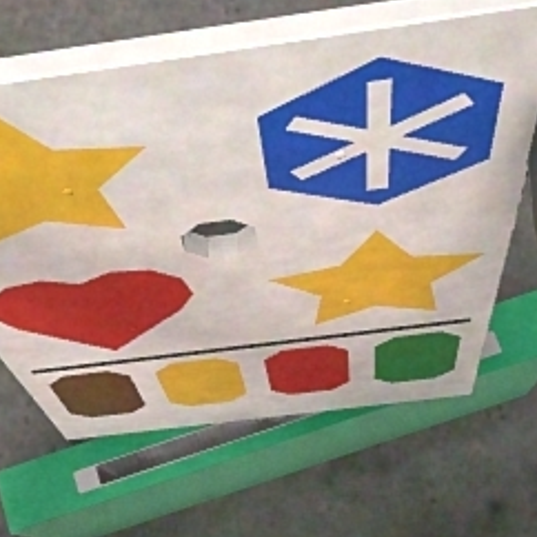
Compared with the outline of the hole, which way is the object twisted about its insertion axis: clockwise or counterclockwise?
It's twisted clockwise.

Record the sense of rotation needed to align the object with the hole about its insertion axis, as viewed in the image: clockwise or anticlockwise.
anticlockwise

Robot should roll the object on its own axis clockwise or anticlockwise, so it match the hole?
anticlockwise

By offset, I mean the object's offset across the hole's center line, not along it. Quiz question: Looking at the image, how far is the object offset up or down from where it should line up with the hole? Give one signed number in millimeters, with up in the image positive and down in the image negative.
-0.7 mm

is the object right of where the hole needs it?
no

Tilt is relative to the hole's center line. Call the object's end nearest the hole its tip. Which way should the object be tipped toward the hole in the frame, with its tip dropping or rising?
rising

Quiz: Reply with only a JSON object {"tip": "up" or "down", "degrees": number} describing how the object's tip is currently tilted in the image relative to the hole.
{"tip": "down", "degrees": 9}

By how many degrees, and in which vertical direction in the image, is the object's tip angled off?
9° down
